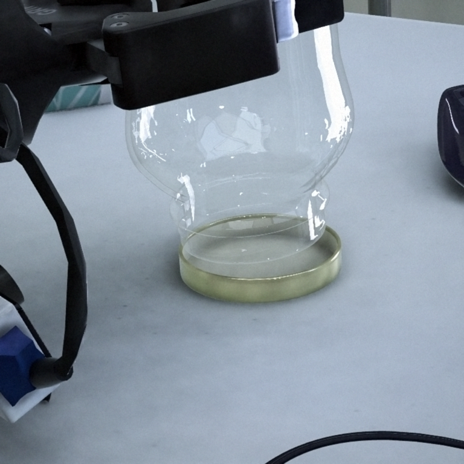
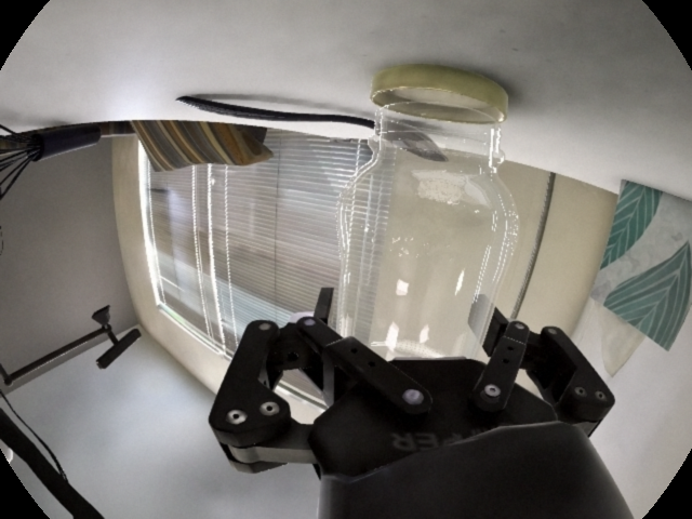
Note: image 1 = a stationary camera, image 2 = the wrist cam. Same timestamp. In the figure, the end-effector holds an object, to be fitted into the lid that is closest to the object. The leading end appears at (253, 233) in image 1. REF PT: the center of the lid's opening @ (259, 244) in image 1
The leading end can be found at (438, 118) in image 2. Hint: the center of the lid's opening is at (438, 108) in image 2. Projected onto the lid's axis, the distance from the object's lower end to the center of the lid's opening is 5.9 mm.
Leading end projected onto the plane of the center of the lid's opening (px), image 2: (439, 107)
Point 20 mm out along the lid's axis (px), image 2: (434, 148)
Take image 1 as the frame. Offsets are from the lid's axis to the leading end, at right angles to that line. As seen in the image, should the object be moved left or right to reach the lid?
Right
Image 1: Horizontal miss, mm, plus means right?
-2 mm
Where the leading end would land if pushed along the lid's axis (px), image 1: (254, 247)
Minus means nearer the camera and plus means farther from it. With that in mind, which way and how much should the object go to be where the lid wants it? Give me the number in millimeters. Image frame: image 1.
+2 mm
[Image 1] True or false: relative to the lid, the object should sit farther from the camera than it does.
True
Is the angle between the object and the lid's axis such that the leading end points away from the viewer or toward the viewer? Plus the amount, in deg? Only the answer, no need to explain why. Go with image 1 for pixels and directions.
Away, 1 degree
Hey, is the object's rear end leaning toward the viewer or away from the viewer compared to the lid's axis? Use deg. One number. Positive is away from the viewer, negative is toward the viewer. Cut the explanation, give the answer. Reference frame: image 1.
-1
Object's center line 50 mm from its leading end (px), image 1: (239, 117)
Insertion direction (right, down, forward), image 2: [0.09, -0.93, -0.36]
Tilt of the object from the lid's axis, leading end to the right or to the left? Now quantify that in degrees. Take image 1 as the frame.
Right, 4 degrees
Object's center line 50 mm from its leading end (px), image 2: (428, 222)
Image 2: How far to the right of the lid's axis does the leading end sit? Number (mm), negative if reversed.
0
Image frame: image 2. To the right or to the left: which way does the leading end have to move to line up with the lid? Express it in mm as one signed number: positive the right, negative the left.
0
